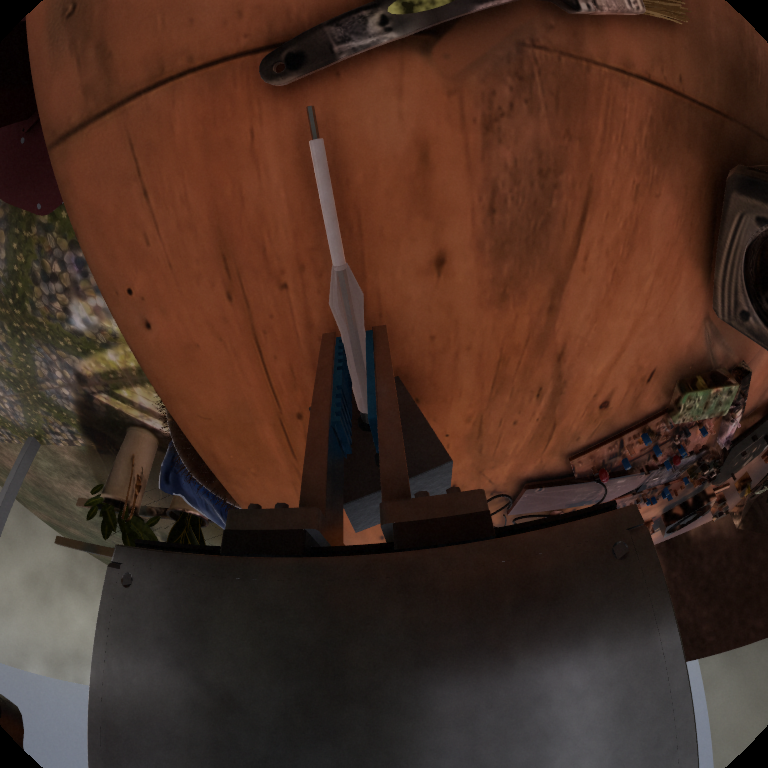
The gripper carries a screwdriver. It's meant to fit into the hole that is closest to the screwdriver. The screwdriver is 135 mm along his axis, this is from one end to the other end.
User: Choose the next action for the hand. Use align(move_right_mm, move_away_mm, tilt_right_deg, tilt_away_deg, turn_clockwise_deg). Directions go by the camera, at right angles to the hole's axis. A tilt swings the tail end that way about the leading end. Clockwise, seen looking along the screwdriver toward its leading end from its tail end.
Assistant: align(-0.6, 0.5, 0, -6, 0)
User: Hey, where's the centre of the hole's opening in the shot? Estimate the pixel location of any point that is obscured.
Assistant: (370, 421)
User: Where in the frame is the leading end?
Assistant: (370, 417)
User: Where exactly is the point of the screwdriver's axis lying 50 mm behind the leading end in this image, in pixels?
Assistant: (352, 327)
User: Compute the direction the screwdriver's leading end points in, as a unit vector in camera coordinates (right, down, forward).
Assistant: [0.13, 0.78, 0.62]
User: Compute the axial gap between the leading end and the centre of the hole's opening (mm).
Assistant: 3 mm
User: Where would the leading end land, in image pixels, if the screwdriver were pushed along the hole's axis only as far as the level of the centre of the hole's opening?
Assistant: (371, 421)
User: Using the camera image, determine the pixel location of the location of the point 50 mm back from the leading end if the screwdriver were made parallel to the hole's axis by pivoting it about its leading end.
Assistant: (353, 334)
